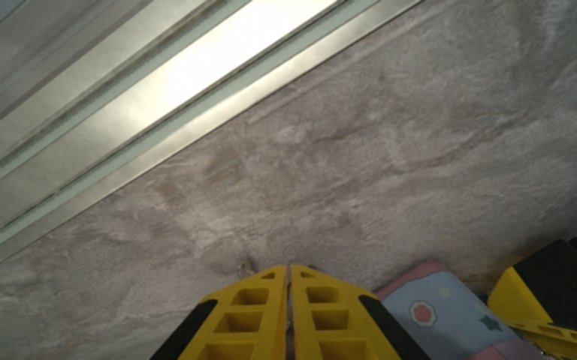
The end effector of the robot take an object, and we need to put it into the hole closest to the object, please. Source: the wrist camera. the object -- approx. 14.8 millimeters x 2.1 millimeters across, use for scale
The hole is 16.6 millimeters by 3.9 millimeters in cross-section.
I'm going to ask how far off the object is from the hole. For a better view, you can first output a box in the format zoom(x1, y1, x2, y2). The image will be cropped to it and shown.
zoom(230, 250, 340, 360)
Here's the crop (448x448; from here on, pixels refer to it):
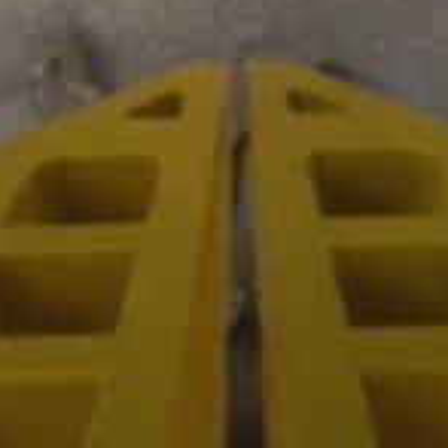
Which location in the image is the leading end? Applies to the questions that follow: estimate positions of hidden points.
(229, 317)
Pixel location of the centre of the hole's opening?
(223, 327)
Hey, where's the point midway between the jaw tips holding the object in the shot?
(239, 102)
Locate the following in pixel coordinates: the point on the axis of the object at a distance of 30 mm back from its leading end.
(247, 142)
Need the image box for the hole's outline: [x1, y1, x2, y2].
[179, 263, 261, 402]
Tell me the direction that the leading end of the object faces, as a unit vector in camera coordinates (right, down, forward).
[-0.07, 0.94, 0.33]
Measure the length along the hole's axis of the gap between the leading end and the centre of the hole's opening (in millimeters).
3 mm
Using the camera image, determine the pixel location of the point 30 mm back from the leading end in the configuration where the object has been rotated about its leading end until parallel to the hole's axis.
(250, 146)
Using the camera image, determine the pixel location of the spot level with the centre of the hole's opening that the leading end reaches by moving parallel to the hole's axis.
(227, 332)
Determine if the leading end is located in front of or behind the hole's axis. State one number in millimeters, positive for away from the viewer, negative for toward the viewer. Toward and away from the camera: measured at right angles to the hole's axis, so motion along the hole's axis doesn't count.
-1
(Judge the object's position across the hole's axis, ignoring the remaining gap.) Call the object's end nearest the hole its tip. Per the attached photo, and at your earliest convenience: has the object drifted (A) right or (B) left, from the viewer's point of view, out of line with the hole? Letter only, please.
A
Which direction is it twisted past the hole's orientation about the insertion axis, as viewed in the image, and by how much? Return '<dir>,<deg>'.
clockwise,12
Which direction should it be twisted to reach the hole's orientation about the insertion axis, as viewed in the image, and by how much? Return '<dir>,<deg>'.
counterclockwise,12
